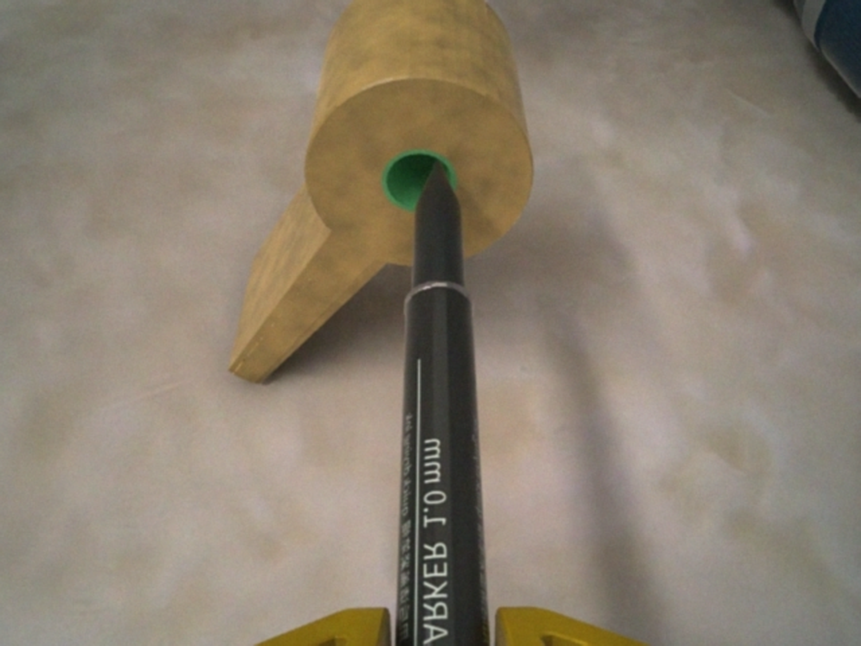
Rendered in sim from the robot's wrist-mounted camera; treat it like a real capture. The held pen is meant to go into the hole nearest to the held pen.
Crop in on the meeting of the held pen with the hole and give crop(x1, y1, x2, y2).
crop(320, 30, 540, 250)
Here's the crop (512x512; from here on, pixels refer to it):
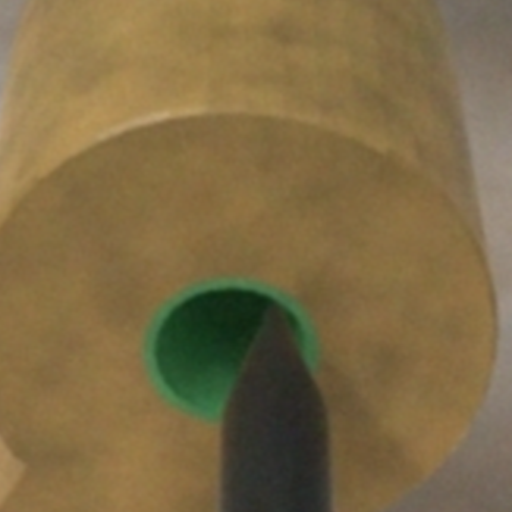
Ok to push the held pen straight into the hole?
No. Shift the held pen 4 mm to the left and 7 mm away from the viewer. Then slide it straight in.
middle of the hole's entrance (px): (231,353)
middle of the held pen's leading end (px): (274,303)
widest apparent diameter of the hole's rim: 154 px
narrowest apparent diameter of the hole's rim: 126 px
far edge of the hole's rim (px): (232,414)
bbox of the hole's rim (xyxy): [154, 287, 308, 414]
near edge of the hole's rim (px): (229,287)
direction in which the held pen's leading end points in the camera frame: [0.00, -0.71, 0.70]
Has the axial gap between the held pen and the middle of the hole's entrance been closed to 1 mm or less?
no
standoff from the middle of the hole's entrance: 3 mm
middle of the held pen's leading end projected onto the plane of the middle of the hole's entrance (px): (273,284)
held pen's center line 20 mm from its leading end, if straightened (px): (277,453)
